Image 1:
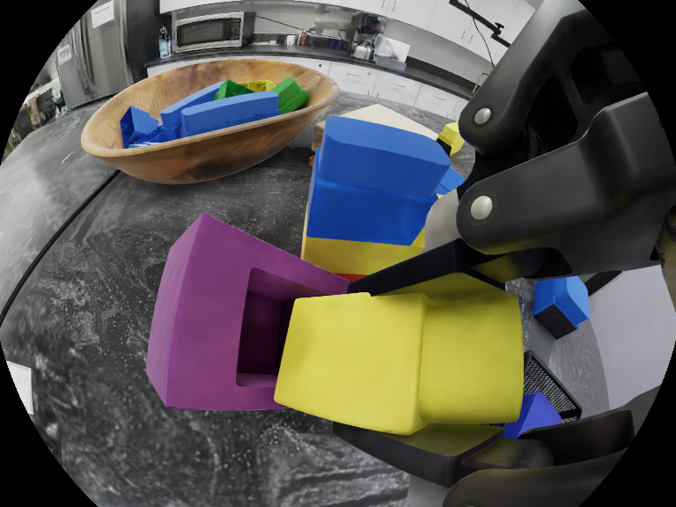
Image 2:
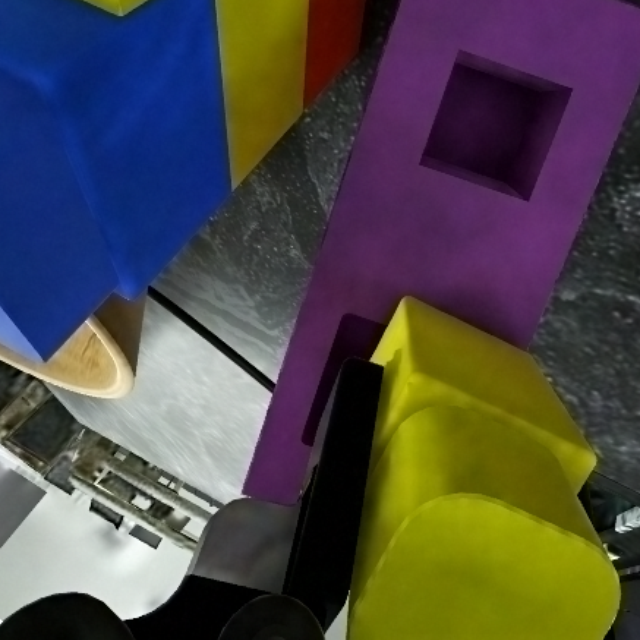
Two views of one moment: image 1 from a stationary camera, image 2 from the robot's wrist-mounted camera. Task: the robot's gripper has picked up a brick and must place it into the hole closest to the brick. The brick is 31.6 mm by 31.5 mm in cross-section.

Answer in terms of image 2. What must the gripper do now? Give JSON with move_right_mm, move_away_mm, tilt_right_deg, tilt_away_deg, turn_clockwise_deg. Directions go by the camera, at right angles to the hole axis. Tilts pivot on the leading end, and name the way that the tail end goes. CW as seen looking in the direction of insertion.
{"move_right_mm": -9.9, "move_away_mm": 6.2, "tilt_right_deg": -2, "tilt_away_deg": 2, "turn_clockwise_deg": -8}

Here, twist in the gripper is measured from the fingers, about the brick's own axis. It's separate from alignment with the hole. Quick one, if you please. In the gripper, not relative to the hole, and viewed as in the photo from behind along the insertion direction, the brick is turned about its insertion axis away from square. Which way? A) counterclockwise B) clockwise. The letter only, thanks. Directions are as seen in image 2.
B

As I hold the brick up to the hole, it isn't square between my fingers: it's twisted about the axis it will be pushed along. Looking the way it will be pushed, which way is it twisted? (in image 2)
Clockwise
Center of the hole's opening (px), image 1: (289, 333)
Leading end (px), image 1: (318, 358)
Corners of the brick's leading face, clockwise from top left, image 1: (295, 296), (351, 325), (338, 405), (272, 401)
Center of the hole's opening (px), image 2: (392, 401)
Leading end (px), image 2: (436, 386)
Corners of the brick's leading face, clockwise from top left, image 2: (404, 293), (534, 355), (466, 474), (339, 417)
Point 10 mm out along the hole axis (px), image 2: (391, 426)
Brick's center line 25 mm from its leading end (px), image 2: (449, 453)
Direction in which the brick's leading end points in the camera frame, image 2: [-0.01, -0.16, 0.99]
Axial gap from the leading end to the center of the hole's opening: 4.7 mm
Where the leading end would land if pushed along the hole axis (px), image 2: (435, 376)
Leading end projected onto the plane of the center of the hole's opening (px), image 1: (308, 357)
